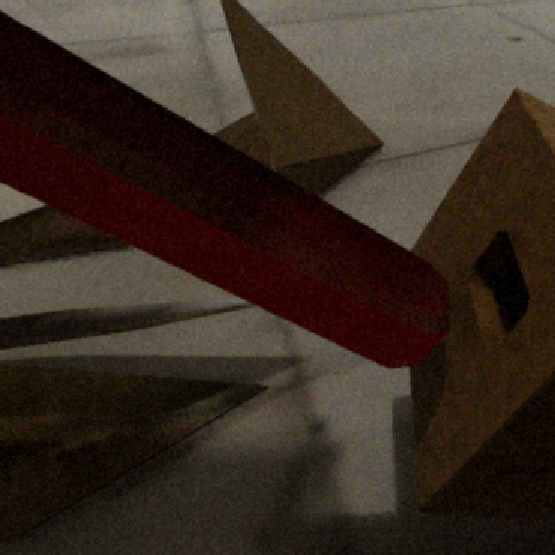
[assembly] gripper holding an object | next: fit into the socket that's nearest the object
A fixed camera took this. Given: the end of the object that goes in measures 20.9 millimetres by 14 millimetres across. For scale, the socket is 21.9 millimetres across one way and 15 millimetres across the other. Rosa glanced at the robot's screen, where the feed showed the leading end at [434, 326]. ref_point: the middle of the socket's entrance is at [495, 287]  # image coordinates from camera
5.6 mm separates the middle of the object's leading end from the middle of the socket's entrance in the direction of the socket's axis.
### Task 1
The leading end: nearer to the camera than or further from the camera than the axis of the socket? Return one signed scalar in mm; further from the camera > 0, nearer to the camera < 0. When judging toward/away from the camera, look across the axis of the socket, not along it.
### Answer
9.6

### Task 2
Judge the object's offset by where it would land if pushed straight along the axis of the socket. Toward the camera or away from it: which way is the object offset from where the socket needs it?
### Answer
Away

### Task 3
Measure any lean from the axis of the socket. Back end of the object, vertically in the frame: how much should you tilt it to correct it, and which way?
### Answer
13°, down

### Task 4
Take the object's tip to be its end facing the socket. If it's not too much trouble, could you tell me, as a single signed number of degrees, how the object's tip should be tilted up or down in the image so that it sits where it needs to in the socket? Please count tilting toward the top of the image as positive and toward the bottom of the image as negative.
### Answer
+13°

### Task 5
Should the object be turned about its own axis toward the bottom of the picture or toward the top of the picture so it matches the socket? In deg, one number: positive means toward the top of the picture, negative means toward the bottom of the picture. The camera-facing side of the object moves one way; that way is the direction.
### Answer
-2

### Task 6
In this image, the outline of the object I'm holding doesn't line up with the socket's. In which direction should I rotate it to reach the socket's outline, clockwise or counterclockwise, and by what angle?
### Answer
Clockwise, 2°.

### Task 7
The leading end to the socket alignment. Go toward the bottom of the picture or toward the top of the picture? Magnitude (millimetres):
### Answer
10.2 mm up

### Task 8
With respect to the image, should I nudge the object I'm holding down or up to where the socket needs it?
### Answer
up

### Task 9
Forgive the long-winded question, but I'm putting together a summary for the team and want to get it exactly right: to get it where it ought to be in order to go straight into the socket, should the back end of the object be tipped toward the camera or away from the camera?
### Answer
Toward

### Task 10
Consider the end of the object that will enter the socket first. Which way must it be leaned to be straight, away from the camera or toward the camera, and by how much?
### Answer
Away from the camera, 3°

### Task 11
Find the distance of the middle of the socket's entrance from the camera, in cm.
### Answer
9.4 cm

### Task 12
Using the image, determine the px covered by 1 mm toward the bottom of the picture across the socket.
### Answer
5.3

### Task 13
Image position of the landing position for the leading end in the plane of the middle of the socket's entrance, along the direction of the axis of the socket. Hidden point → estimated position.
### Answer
[458, 332]

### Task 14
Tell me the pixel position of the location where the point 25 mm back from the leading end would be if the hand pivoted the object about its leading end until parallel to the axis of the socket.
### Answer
[309, 294]
